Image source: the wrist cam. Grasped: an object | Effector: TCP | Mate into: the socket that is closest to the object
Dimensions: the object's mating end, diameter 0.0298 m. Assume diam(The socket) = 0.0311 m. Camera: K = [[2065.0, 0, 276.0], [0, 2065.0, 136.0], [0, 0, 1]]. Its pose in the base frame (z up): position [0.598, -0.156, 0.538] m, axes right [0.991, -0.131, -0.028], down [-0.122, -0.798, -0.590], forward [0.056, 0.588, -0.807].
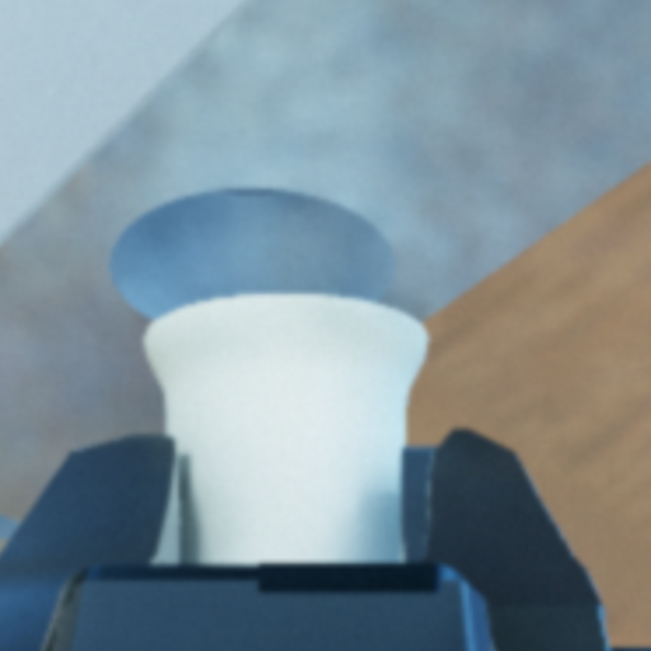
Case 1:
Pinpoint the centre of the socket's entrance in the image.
(252, 269)
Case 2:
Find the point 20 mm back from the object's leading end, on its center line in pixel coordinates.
(286, 525)
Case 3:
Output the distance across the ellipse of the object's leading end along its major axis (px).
282 px
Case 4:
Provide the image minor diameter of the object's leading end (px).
86 px
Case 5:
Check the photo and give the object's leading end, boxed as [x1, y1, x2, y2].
[145, 292, 427, 378]
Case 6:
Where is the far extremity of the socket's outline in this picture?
(253, 342)
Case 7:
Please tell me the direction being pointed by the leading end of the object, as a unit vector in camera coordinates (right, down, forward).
[0.00, -0.92, 0.39]
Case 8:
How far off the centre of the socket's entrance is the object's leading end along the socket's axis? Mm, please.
9.8 mm
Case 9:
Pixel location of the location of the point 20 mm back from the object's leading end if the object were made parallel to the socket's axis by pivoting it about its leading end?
(286, 510)
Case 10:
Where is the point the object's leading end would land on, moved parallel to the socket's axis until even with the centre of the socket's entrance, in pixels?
(285, 259)
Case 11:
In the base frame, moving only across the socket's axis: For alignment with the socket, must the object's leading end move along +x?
no
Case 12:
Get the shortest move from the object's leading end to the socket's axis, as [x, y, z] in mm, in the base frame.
[-3.7, 0.5, -1.8]
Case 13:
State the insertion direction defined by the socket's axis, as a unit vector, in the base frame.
[0.13, 0.99, 0.00]
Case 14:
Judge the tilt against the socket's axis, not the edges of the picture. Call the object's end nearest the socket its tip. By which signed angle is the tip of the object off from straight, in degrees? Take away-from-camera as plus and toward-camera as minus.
-13°
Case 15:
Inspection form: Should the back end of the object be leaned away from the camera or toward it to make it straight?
The back end should be leaned 13° toward the camera.
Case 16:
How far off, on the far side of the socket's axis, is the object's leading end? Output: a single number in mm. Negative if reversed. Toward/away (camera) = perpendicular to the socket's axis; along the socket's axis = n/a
-2.0
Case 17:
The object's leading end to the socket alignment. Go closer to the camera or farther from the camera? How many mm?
farther, 2.0 mm
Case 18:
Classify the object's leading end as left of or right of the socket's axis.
right
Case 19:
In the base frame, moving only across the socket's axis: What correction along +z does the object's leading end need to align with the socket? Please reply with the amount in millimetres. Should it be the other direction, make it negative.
-1.8
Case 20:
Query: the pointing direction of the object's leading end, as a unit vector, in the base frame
[0.14, 0.96, 0.23]
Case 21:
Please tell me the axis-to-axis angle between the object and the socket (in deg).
13°
